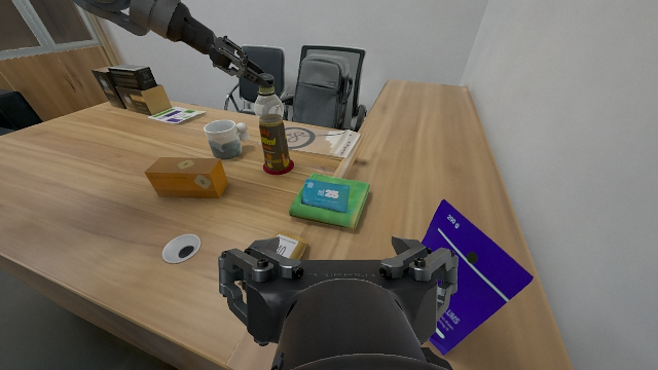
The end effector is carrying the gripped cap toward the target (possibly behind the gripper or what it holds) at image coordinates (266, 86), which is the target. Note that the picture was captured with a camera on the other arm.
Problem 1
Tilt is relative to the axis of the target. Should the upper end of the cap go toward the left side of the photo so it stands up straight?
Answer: Yes
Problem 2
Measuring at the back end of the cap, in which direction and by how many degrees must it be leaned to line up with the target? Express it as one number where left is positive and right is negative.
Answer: +6°
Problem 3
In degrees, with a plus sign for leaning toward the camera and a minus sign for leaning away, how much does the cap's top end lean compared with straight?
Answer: +8°
